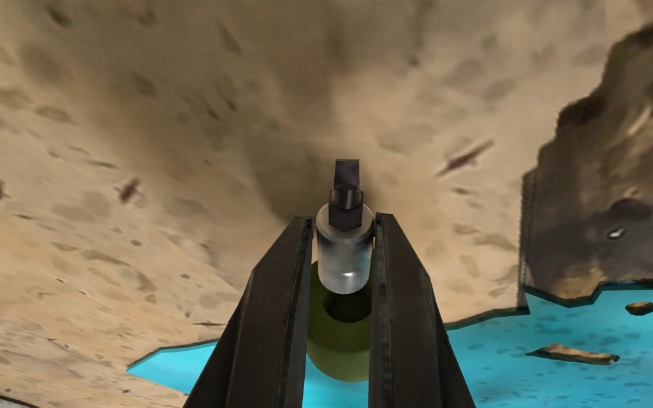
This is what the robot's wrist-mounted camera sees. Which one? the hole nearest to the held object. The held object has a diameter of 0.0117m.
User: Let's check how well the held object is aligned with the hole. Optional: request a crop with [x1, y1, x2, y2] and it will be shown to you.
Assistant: [160, 78, 490, 408]
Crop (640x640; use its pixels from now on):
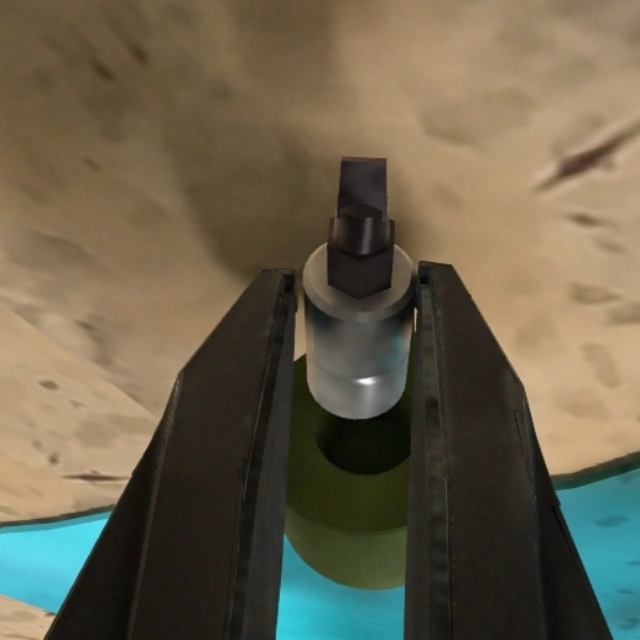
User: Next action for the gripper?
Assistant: Swing the held object's rear end 5 deg to the left, pivoting on its leading end. Shift the held object 5.0 mm further from the camera. Then push it straight in.
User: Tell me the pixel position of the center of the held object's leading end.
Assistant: (356, 378)
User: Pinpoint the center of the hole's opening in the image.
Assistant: (366, 424)
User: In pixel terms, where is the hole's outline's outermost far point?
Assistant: (361, 378)
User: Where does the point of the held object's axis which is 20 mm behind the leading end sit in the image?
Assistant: (360, 270)
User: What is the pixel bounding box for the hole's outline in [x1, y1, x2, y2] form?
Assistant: [313, 378, 420, 475]
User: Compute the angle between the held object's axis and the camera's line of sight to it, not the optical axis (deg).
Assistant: 33
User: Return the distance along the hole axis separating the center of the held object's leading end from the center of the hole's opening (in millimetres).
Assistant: 20.8
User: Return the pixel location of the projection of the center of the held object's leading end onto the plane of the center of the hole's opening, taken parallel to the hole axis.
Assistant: (365, 457)
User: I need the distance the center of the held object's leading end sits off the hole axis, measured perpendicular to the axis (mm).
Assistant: 5.1
